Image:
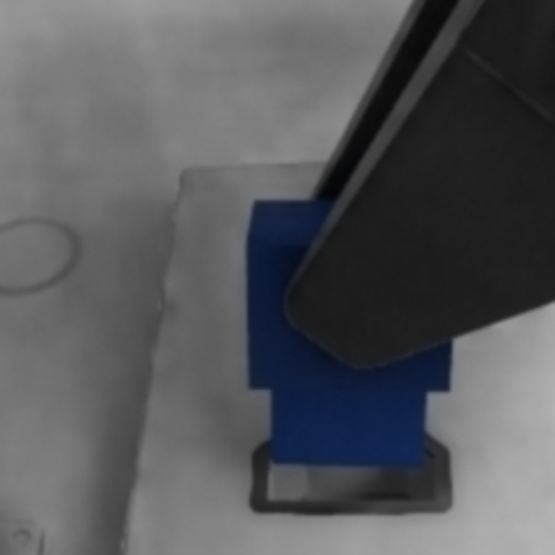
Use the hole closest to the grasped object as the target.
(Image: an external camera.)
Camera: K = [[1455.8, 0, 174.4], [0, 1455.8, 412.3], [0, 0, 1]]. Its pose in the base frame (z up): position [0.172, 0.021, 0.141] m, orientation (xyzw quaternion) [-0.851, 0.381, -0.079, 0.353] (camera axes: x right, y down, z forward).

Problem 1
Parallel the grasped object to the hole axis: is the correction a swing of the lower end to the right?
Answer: yes
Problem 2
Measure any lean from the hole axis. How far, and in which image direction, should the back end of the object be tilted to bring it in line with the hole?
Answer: 4° to the left
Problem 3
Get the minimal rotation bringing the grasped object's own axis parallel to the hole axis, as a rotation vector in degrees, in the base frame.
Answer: [10, -17, 0]
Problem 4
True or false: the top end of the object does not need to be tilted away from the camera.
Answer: True
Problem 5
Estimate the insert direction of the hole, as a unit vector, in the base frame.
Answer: [0.00, 0.00, -1.00]
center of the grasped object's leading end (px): (347,446)
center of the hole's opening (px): (351,465)
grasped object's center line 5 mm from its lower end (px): (348,407)
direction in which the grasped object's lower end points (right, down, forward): [0.04, 0.87, 0.49]
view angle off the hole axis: 39°
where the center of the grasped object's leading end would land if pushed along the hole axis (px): (348,465)
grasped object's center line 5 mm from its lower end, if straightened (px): (345,416)
